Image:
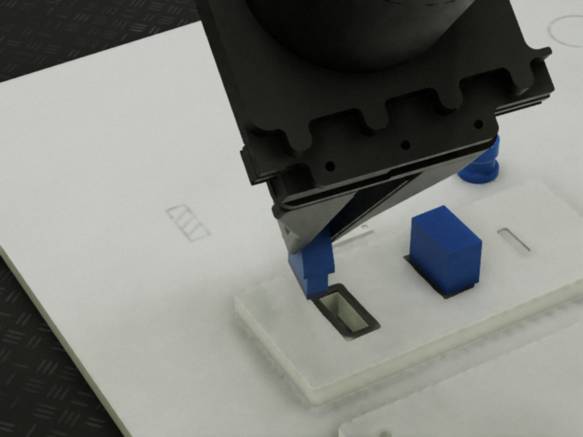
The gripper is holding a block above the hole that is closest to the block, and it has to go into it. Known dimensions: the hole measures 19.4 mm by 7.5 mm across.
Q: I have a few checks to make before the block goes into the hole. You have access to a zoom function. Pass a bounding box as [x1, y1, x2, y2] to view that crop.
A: [200, 210, 400, 410]
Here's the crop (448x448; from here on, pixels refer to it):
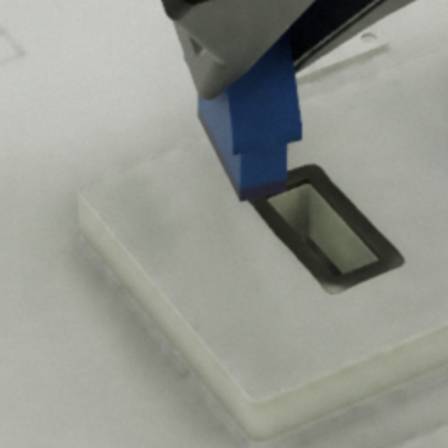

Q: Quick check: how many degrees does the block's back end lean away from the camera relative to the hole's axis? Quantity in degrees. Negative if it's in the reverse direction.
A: 0

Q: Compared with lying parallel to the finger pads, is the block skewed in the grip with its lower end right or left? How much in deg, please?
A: Left, 1°

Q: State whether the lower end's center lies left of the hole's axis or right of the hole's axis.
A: Left

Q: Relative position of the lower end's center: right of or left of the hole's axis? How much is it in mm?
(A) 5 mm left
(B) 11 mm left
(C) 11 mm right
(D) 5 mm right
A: B

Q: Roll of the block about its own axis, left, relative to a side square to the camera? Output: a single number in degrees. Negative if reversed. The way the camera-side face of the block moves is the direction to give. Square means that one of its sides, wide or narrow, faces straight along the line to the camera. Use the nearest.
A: -19

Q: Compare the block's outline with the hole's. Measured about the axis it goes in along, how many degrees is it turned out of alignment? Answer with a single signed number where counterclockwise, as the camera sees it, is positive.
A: -12 degrees

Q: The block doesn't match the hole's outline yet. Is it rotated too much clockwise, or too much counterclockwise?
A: It's rotated too much clockwise.

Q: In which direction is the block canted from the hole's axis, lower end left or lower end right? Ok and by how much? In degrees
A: Left, 1°

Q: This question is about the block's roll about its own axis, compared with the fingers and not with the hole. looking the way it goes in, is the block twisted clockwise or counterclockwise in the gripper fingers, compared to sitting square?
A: clockwise

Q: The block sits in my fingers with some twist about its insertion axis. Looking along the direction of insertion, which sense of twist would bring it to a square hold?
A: Counterclockwise
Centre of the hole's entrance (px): [322, 226]
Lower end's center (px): [241, 153]
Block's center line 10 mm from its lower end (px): [241, 96]
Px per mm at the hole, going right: 7.3
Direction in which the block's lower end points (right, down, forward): [0.00, 0.78, 0.62]
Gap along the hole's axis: 13 mm
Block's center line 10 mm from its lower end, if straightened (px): [240, 96]
